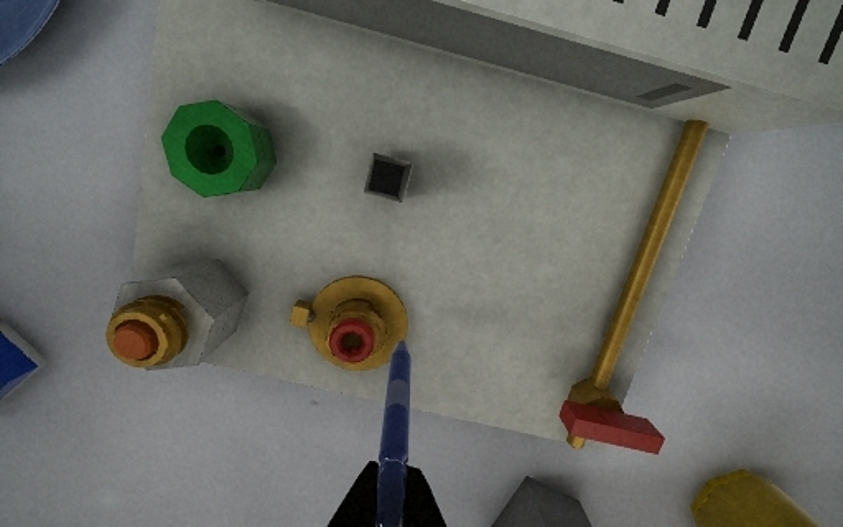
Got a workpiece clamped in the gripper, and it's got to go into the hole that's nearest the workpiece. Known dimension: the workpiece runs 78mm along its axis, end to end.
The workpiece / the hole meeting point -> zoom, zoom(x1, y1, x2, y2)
zoom(290, 280, 470, 460)
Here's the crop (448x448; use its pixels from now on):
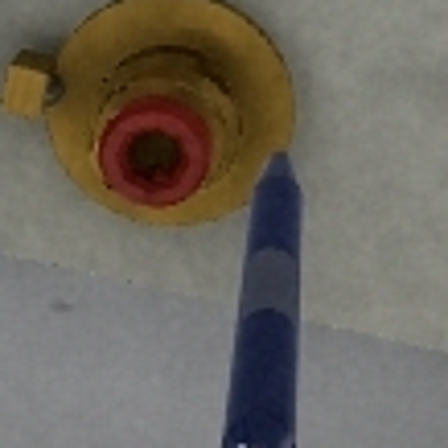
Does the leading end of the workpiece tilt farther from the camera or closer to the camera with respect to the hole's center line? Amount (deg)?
closer, 6 degrees
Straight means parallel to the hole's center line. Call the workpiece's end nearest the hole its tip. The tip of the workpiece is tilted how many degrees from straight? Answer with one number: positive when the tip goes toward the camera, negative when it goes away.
+6°
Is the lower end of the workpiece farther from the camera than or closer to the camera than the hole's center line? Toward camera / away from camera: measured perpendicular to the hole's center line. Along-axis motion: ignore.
closer
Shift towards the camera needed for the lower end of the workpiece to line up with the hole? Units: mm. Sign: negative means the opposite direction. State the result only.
-5.2
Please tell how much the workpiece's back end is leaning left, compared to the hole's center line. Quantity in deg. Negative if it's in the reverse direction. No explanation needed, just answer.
-1
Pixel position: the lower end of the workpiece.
(279, 160)
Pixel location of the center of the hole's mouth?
(153, 159)
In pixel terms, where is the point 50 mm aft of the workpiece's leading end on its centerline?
(262, 392)
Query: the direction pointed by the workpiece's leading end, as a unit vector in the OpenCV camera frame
[-0.01, -0.33, 0.95]
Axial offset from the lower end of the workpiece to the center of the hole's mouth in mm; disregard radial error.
1.7 mm
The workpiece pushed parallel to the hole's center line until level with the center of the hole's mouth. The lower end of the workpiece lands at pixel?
(280, 155)
